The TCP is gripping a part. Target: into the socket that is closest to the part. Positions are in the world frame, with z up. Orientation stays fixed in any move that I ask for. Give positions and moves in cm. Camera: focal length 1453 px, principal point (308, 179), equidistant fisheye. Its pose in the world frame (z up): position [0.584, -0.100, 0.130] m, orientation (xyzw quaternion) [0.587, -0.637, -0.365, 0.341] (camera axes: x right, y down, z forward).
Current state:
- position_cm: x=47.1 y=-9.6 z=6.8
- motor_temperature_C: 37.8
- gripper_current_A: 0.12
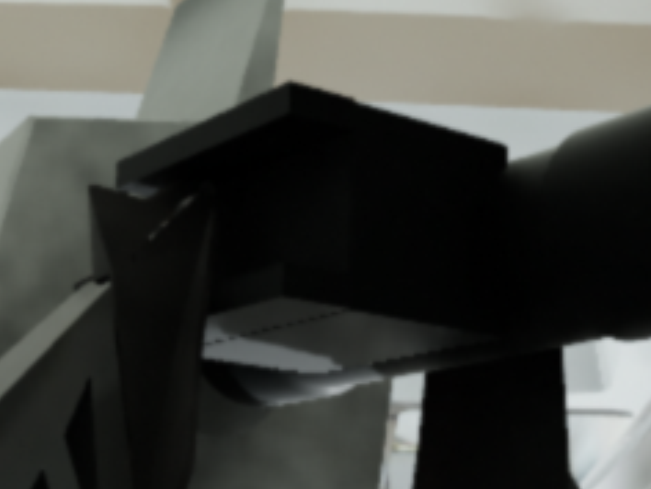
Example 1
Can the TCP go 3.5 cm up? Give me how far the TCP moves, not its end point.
x=0.0 y=0.0 z=3.5
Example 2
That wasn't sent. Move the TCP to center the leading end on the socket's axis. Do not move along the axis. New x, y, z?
x=47.3 y=-9.4 z=6.9
